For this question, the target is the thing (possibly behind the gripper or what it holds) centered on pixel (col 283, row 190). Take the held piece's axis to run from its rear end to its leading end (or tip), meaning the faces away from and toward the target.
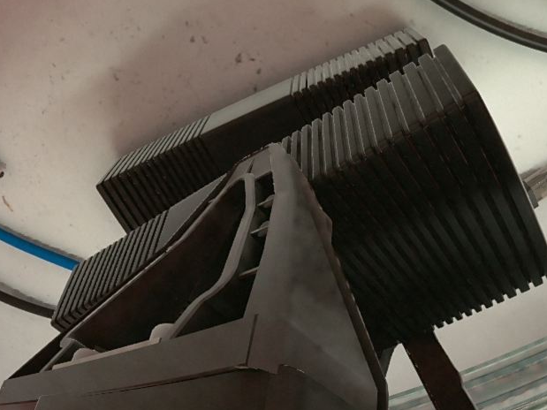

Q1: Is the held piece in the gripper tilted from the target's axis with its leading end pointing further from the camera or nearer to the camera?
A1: nearer
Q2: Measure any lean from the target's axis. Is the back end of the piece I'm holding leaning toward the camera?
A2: No.
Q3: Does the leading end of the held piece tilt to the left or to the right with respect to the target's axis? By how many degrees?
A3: 1° left
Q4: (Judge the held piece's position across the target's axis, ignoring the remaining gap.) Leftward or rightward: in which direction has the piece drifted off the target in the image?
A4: Rightward
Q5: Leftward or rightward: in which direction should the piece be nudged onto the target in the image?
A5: Leftward
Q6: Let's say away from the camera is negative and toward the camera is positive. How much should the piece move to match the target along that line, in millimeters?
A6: -1 mm
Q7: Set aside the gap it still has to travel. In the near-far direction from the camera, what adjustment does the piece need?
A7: Move it farther from the camera.
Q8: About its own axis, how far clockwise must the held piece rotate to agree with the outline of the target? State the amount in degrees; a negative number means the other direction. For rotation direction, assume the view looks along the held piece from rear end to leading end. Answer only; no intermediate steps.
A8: +10
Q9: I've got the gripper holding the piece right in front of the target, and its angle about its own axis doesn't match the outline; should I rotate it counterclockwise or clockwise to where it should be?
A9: Rotate it 10° clockwise.
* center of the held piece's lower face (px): [287, 247]
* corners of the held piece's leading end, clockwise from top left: [73, 265], [444, 40], [529, 215], [199, 359]
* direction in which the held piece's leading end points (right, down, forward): [0.01, -0.59, 0.81]
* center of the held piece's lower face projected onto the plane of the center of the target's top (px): [291, 189]
